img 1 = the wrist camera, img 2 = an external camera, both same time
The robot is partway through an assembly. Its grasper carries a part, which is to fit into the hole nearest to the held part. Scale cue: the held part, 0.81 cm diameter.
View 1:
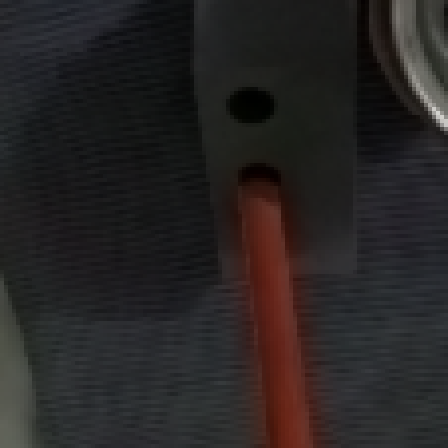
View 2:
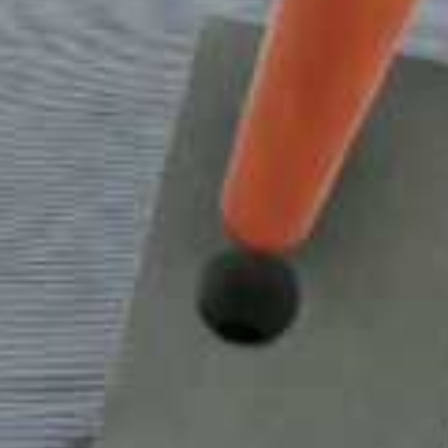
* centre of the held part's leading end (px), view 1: [257, 189]
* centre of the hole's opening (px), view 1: [258, 179]
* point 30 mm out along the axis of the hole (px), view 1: [259, 280]
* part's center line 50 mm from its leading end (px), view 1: [280, 373]
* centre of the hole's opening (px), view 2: [247, 295]
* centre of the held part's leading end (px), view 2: [264, 214]
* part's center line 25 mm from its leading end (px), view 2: [330, 38]
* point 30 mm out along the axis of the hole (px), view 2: [281, 114]
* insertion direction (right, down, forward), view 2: [-0.05, 0.38, 0.92]
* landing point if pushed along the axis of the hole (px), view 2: [257, 252]
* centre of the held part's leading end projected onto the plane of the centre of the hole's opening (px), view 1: [257, 165]
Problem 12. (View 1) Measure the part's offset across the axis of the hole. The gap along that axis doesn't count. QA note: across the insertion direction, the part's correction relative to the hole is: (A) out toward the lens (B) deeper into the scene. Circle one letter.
B
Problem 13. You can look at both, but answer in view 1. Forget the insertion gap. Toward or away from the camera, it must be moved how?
Away from the camera
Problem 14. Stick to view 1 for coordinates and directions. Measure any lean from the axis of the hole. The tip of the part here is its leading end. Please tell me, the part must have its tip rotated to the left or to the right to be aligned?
To the right.
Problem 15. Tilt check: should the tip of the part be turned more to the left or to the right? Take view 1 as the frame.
right
